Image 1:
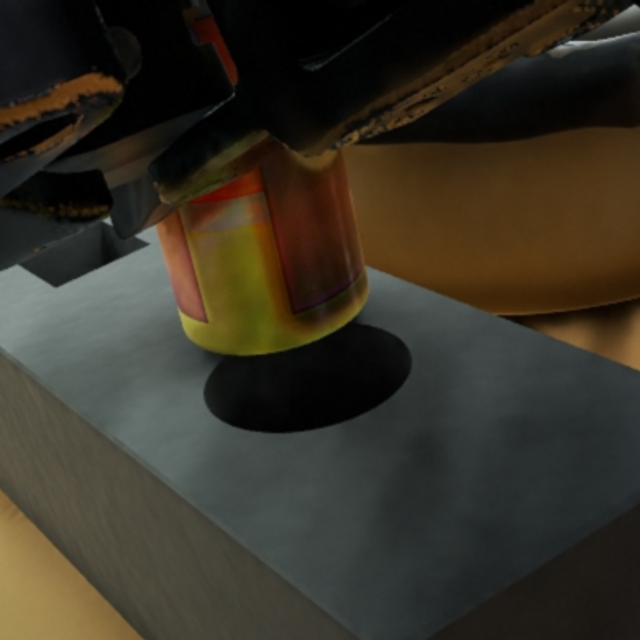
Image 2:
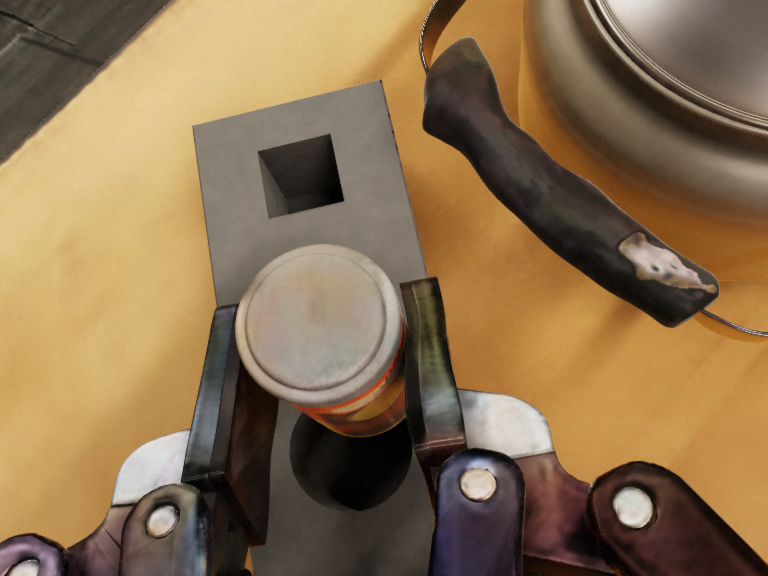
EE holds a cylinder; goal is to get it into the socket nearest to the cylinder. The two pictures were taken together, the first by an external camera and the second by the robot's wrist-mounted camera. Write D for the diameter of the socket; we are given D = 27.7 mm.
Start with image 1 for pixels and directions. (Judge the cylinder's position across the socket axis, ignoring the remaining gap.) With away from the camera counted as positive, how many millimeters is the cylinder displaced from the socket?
15.3 mm
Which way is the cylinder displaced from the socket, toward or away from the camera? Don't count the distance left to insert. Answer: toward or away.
away
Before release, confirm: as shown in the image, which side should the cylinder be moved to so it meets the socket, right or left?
Right
